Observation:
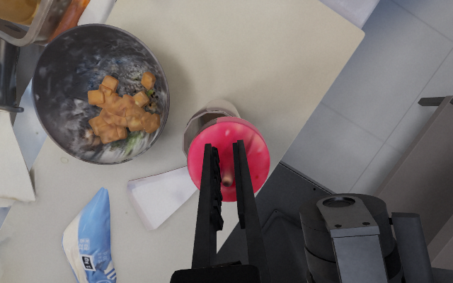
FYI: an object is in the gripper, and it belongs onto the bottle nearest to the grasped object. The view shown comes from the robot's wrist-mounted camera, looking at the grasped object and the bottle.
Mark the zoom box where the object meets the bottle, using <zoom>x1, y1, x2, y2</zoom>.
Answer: <zoom>140, 60, 320, 240</zoom>
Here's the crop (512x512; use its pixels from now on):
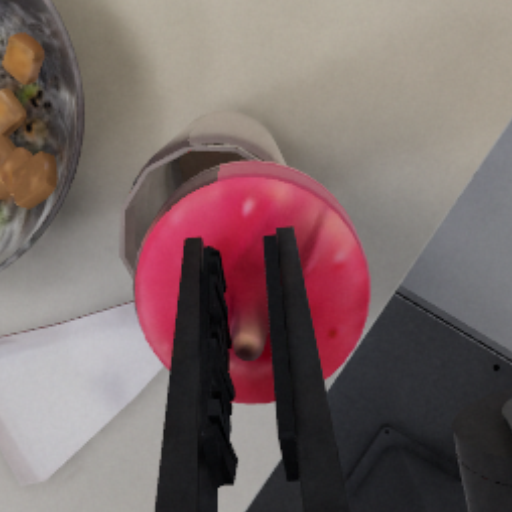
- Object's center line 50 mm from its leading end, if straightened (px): (250, 324)
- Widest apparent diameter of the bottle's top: 184 px
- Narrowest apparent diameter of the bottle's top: 178 px
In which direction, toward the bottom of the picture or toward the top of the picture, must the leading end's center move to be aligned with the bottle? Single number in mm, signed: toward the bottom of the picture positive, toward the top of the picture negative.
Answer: -7.3
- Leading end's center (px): (252, 271)
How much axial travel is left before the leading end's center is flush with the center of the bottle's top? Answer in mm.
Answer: Hard to tell from nearly end-on: probably 0 to 20 mm. A look from the side would settle it.
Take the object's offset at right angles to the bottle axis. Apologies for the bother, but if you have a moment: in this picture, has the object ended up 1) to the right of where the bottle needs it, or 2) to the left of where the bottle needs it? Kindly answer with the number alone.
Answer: 1
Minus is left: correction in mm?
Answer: -12.6 mm
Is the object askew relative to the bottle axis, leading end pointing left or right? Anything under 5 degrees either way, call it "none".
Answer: none
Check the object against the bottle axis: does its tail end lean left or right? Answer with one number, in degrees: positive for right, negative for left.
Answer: -1
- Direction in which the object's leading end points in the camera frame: [0.04, -0.16, 0.99]
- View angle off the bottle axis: 10 degrees
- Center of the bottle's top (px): (210, 237)
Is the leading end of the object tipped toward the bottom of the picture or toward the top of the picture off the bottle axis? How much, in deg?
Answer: 0 degrees
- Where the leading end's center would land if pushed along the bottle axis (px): (252, 261)
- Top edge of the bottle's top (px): (209, 144)
